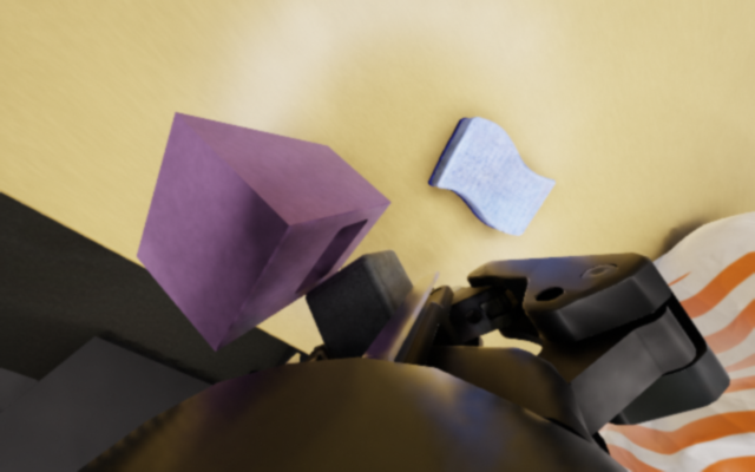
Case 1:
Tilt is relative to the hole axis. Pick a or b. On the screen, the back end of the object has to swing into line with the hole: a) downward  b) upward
b
